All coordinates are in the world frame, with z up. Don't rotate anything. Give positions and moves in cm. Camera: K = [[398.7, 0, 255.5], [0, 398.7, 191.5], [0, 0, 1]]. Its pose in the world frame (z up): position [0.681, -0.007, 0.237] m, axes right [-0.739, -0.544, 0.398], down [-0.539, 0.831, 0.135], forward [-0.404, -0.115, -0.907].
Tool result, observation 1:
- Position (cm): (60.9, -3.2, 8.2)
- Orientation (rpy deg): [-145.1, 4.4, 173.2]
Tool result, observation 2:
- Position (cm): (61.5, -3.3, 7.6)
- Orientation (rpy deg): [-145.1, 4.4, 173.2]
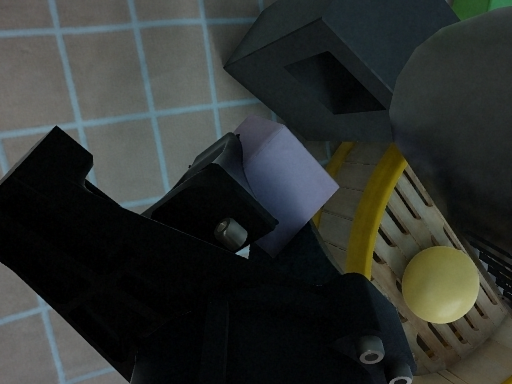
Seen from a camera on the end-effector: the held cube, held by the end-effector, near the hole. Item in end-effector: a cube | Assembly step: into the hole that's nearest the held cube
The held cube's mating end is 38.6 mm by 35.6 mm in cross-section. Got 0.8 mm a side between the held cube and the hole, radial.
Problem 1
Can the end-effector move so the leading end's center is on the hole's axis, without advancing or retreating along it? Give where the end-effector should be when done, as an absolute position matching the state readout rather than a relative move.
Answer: (61.1, -3.3, 6.6)

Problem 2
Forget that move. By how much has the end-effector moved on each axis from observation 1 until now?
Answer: (0.6, -0.1, -0.6)
